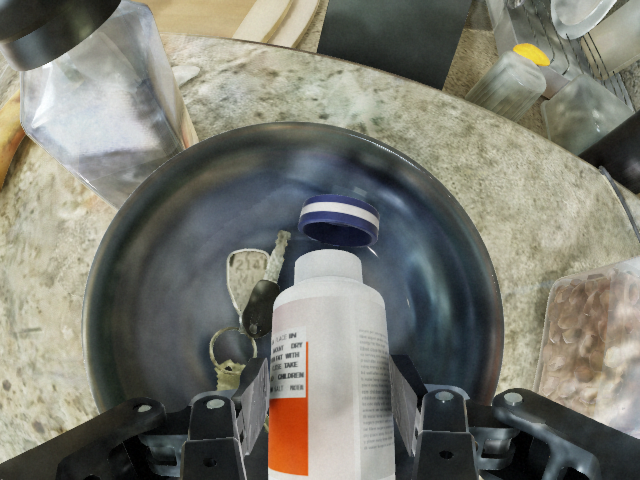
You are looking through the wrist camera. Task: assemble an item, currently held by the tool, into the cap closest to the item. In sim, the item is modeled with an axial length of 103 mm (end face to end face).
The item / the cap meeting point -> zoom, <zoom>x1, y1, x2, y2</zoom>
<zoom>110, 90, 500, 480</zoom>
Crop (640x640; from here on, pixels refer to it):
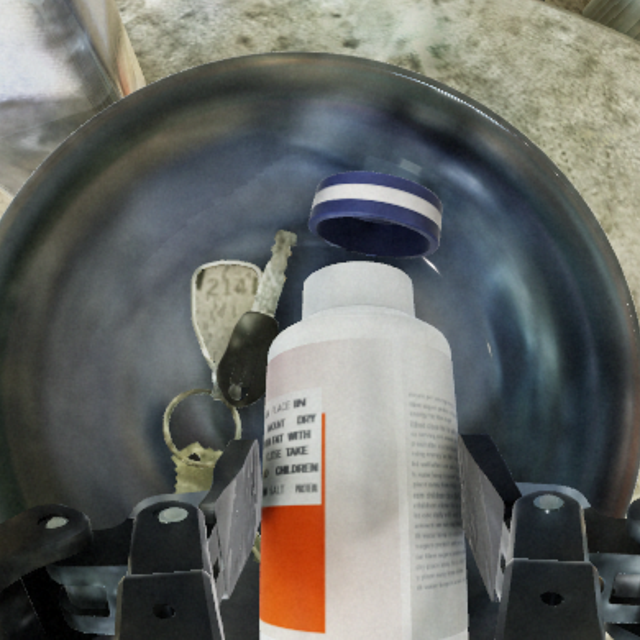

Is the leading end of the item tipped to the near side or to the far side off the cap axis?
Far side

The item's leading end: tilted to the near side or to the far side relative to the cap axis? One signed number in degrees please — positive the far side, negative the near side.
+15.6

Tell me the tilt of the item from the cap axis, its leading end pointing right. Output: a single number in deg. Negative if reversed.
-10.1

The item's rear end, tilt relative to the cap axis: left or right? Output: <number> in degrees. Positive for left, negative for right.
-10.1
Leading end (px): (357, 288)
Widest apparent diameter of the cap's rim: 117 px
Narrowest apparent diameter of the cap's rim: 36 px
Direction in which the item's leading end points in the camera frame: [-0.01, -0.85, 0.53]
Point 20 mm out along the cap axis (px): (361, 303)
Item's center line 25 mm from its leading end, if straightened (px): (342, 373)
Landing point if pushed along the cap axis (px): (366, 237)
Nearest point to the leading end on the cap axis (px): (364, 290)
